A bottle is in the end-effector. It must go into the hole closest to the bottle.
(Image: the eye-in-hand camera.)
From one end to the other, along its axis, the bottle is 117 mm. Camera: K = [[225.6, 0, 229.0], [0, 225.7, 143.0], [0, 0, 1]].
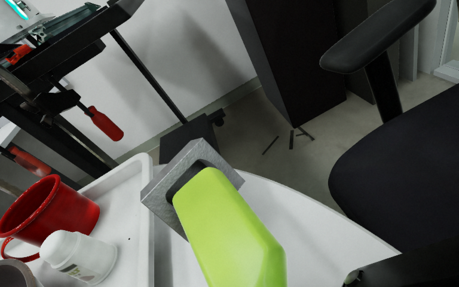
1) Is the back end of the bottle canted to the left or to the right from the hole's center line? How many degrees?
right, 9°
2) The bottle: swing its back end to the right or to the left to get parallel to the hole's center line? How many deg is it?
left, 9°
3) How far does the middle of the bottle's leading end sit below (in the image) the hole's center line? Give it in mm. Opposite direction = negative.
0
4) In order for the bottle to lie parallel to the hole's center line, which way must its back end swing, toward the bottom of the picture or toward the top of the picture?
up
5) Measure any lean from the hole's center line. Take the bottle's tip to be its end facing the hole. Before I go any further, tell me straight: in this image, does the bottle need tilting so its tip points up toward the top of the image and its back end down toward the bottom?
No
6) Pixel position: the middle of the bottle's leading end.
(199, 190)
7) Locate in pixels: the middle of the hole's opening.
(196, 188)
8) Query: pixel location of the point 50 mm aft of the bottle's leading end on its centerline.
(229, 239)
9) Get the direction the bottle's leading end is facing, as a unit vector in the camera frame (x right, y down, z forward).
[-0.46, -0.44, 0.77]
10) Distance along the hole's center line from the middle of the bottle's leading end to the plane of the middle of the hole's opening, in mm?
Can't tell exactly at this size: about 3 to 23 mm. A closer look would settle it.
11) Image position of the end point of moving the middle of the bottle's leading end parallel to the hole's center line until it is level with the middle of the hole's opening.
(196, 188)
